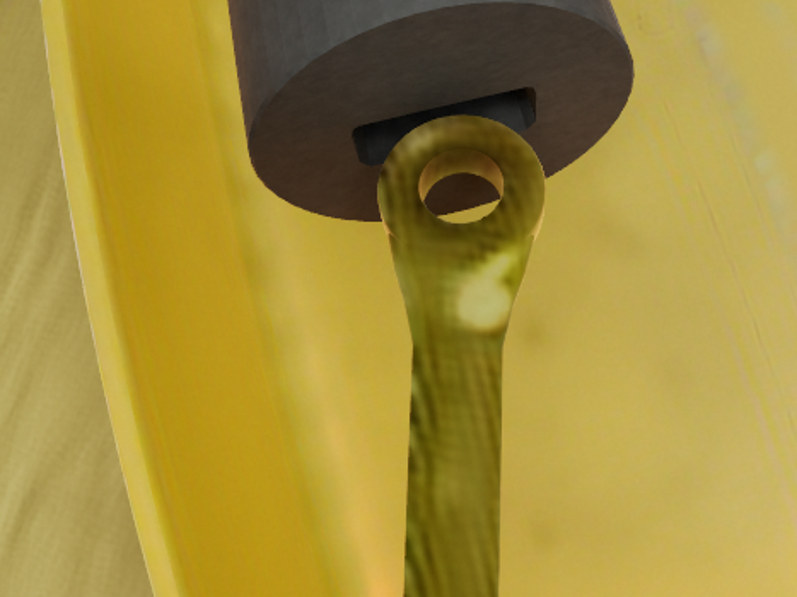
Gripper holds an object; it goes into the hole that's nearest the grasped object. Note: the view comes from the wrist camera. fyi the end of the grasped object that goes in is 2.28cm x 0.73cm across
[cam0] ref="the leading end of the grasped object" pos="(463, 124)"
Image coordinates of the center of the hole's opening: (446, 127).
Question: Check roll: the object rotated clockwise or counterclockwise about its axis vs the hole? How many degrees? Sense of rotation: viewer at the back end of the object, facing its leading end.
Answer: Clockwise, 2 degrees
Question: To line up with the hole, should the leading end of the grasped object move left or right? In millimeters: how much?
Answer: Left, 3 mm
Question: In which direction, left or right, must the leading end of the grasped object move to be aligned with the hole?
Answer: Left
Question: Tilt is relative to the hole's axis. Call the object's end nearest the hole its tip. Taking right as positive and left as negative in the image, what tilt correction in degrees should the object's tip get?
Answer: -14°
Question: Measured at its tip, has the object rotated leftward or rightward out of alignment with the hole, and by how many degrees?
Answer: Rightward, 14°
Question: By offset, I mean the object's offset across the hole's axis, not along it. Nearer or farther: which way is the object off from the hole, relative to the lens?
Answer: Nearer
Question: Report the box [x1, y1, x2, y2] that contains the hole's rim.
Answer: [349, 84, 536, 168]
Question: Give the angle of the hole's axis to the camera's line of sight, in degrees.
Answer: 59 degrees
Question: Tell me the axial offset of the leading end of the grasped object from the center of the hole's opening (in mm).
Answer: 4 mm
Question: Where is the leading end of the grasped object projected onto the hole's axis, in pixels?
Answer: (452, 150)
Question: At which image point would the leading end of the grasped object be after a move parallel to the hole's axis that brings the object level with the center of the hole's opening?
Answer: (457, 101)
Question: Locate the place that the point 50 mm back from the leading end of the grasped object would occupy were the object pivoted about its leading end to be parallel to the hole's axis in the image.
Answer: (556, 463)
